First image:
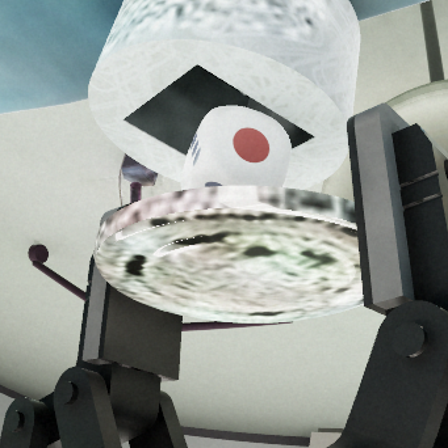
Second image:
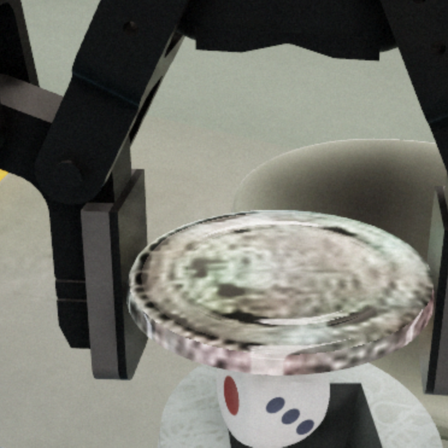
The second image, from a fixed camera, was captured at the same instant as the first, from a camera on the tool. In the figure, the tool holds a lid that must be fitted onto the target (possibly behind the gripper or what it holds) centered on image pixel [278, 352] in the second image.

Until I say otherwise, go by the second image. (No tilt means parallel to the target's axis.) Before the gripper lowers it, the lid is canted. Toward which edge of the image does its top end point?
Left
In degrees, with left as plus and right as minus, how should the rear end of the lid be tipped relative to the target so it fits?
-8°
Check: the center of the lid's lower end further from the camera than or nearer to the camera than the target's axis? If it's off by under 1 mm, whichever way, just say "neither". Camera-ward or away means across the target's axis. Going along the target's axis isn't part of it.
Further
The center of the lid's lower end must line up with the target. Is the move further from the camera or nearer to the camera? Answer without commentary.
Nearer
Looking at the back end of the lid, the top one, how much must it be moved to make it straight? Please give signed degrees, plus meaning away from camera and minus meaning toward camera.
-5°
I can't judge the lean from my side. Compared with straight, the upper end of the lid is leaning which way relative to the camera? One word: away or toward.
away
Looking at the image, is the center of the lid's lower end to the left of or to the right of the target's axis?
Left
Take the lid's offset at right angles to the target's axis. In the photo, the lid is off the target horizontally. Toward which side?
The left side
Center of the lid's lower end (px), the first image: [249, 259]
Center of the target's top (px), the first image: [226, 201]
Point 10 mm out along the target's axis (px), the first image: [216, 246]
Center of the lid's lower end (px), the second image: [283, 288]
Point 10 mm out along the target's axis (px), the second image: [286, 310]
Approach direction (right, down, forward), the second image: [-0.20, 0.87, 0.46]
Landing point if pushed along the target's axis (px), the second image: [276, 324]
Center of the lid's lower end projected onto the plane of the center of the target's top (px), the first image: [258, 219]
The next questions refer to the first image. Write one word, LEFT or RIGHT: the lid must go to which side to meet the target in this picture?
LEFT
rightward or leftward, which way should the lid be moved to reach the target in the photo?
leftward
